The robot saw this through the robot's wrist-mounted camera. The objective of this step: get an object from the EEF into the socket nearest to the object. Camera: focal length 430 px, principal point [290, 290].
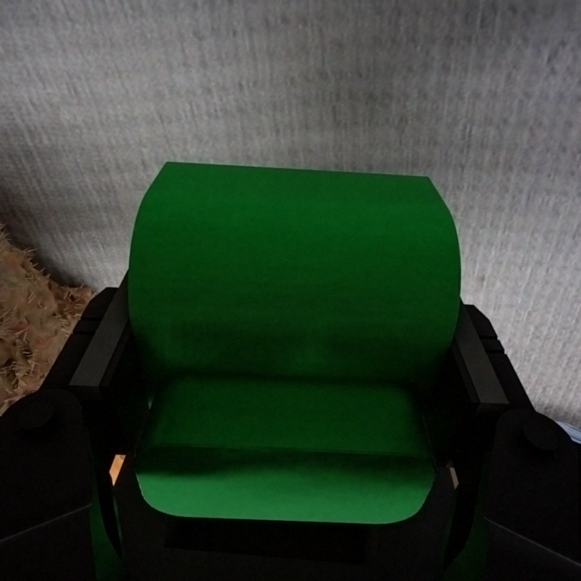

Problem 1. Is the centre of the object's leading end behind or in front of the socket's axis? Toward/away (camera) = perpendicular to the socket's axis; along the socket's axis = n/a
in front
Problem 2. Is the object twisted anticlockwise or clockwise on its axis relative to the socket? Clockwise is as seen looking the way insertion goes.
anticlockwise
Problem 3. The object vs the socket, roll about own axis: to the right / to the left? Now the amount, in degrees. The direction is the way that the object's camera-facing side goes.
3 degrees right
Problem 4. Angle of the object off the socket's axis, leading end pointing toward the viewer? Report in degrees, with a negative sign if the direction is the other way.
1
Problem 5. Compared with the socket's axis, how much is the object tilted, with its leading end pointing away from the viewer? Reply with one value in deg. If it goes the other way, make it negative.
-1
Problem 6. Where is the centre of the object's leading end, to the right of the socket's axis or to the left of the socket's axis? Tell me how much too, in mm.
0.8 mm right
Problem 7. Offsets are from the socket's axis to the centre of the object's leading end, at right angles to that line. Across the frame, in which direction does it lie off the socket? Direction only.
right
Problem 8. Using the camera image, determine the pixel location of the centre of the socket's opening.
[278, 464]
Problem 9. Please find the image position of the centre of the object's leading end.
[284, 419]
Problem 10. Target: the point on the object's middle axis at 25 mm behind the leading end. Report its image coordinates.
[289, 354]
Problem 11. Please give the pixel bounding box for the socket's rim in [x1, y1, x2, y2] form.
[155, 390, 385, 566]
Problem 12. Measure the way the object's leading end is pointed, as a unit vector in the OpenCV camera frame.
[-0.06, 0.80, 0.60]
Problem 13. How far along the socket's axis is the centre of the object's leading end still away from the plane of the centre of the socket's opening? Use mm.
32.3 mm
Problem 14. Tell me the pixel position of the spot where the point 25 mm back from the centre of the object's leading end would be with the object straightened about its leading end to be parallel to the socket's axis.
[289, 354]
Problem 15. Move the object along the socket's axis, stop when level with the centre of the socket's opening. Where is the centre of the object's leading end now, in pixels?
[279, 481]
